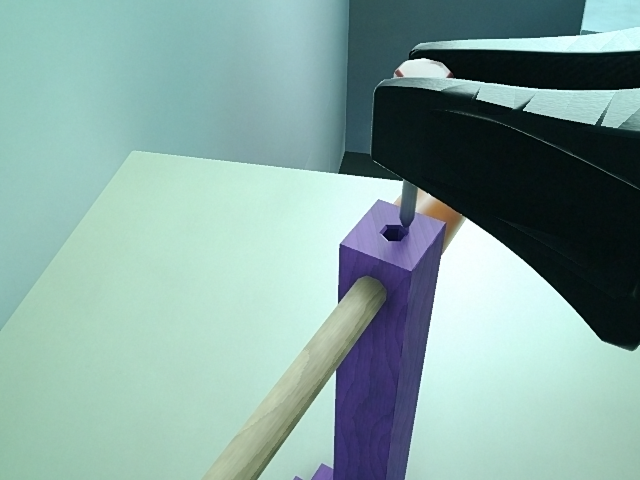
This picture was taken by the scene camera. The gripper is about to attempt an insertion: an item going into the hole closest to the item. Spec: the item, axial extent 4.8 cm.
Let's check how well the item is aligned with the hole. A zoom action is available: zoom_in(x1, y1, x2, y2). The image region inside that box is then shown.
zoom_in(350, 170, 450, 270)
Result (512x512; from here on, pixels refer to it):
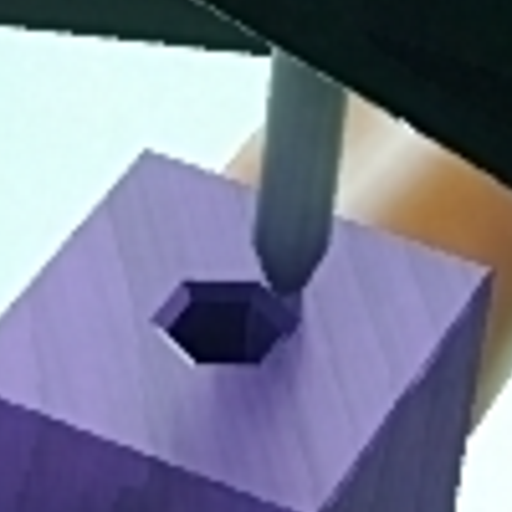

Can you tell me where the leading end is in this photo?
(285, 285)

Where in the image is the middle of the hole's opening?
(224, 322)

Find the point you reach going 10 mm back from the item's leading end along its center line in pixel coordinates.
(303, 142)

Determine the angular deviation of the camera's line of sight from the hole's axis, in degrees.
50

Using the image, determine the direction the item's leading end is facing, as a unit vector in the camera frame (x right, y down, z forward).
[-0.01, 0.75, 0.66]

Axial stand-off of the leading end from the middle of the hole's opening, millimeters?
0.5 mm

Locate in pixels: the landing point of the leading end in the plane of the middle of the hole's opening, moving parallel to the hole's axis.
(285, 292)

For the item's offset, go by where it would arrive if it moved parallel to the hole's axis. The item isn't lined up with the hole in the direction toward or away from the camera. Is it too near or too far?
Too far

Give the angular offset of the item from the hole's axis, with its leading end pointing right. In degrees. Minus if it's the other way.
0
